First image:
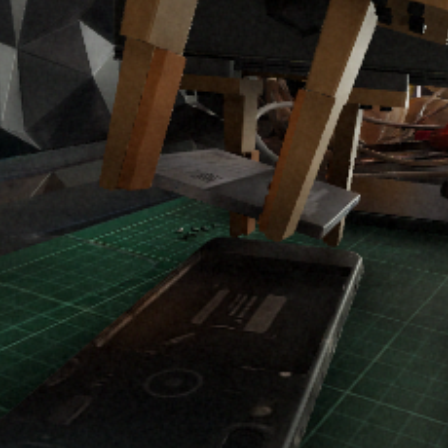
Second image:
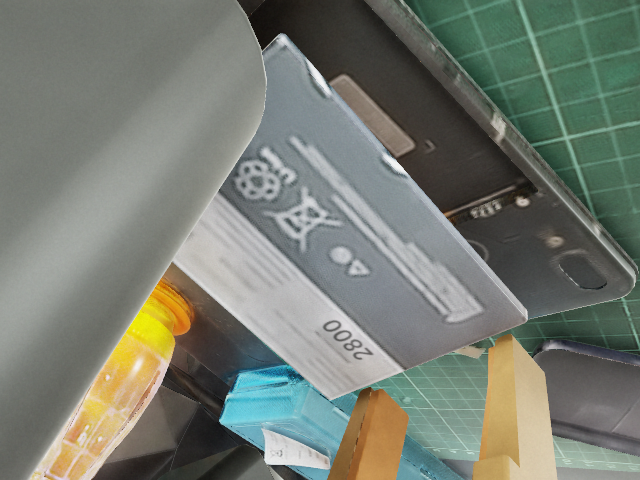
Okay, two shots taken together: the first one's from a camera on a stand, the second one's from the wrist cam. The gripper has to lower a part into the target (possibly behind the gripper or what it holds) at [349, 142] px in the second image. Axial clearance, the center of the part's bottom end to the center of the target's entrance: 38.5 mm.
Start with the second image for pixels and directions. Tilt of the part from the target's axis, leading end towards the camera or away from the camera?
Away

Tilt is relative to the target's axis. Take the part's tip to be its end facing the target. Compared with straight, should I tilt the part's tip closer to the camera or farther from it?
Closer to the camera.

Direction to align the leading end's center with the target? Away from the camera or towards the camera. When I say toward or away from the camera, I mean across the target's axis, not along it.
Away

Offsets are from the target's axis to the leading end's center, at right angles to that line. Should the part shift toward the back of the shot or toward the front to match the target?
Toward the back

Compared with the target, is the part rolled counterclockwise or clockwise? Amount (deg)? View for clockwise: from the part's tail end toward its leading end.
Clockwise, 1 degree

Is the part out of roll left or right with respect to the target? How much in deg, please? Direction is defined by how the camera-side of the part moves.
Right, 1 degree
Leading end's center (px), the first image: (256,190)
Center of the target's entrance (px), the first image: (243,299)
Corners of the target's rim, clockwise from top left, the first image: (90,345), (200,249), (352,267), (307,375)
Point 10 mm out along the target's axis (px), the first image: (244,272)
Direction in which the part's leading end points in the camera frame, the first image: [-0.29, 0.95, 0.13]
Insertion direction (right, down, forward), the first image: [-0.08, 0.96, 0.25]
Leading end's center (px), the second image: (313,250)
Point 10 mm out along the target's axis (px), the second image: (339,168)
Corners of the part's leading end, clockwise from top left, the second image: (110,193), (284,29), (530,311), (332,390)
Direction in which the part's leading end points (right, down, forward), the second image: [0.24, -0.60, 0.76]
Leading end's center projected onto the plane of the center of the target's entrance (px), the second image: (355,135)
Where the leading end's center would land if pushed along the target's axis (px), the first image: (253,300)

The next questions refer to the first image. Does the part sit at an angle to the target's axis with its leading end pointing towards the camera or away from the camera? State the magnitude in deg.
Towards, 4 degrees

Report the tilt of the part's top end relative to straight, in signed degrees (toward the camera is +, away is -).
-4°
